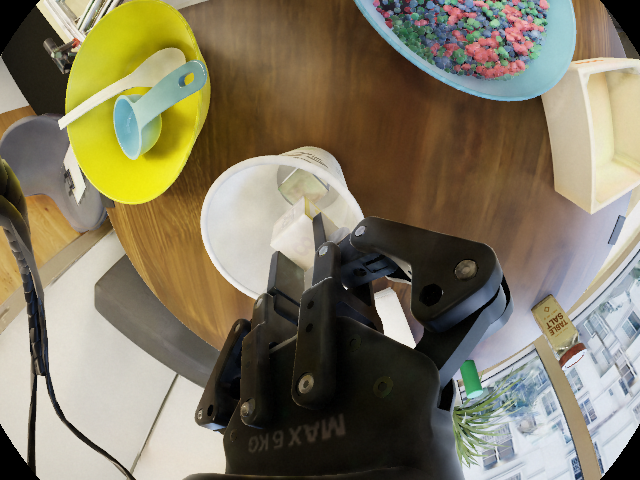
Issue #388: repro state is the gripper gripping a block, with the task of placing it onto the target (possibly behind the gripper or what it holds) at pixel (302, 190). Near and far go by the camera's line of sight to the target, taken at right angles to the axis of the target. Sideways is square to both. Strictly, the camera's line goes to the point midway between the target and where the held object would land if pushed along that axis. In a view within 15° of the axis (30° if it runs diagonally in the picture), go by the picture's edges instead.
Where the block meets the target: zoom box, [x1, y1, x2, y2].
[250, 100, 390, 240]
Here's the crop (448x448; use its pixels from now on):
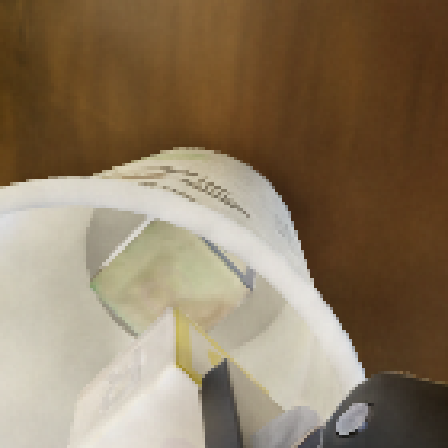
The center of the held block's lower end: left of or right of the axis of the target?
Right
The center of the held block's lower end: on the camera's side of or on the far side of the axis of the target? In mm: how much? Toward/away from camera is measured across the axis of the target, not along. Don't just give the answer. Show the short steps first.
Leading end at [173, 393], target at [168, 289]
Gap along the axis ≈ 32.9 mm
Pushed straight on, it lands at [194, 334]
Its miss has a component of 31.7 px away from the camera
Scale that way ≈ 3.75 px/mm
Offset = 31.7 / 3.75 = 8.5 mm
Answer: 8.5 mm to the far side
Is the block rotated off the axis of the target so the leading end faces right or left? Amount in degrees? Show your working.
Leading end at [173, 393]
20 mm back along its center line: [174, 442]
If it were straight, that would be at [157, 439]
The difference has a component of 16.4 px right
At about 5.23 px/mm, that's 16.4 / 5.23 = 3.1 mm
Its tail end leans asin(3.1 / 20) = 9° that way, so its leading end points left
Answer: 9 degrees left
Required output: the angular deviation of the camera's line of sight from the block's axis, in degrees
28
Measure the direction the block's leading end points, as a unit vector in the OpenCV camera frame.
[-0.06, -0.52, 0.85]
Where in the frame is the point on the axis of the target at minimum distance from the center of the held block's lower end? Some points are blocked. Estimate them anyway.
[143, 342]
